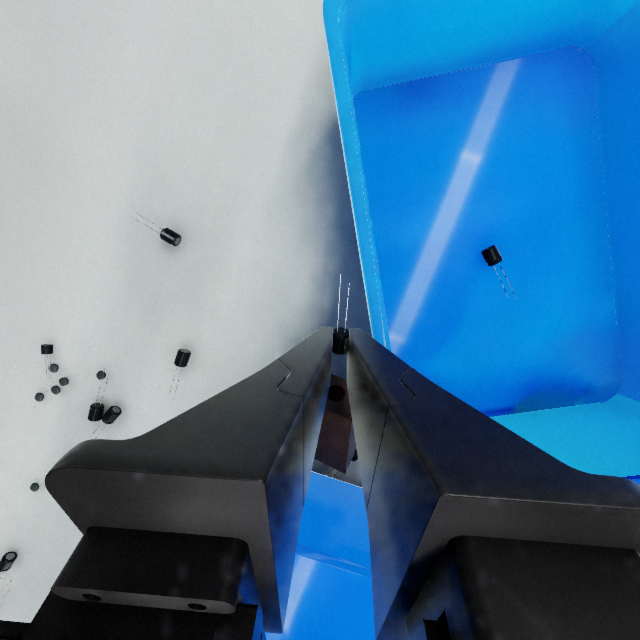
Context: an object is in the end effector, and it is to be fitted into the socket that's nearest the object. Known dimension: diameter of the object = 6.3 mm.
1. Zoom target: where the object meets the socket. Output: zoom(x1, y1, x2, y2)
zoom(260, 230, 430, 400)
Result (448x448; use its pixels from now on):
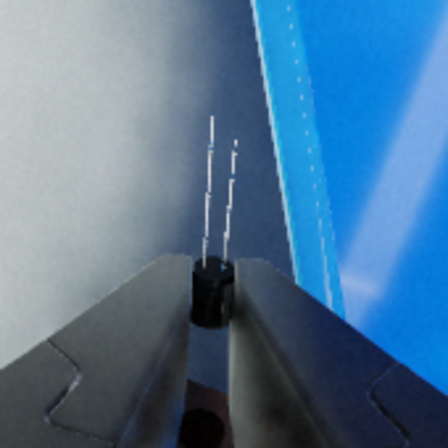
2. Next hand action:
Swing the object's rear end 7° nearer to the camera, pivoting on its leading end. Move the object 1.5 mm nearer to the camera. Then guide it straight in.
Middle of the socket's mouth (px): [199, 429]
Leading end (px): [209, 317]
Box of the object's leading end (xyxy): [185, 302, 234, 332]
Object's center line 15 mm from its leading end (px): [217, 220]
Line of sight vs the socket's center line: 38°
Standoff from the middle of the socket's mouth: 21.8 mm
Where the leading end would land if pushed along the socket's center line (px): [202, 421]
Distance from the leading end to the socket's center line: 1.6 mm
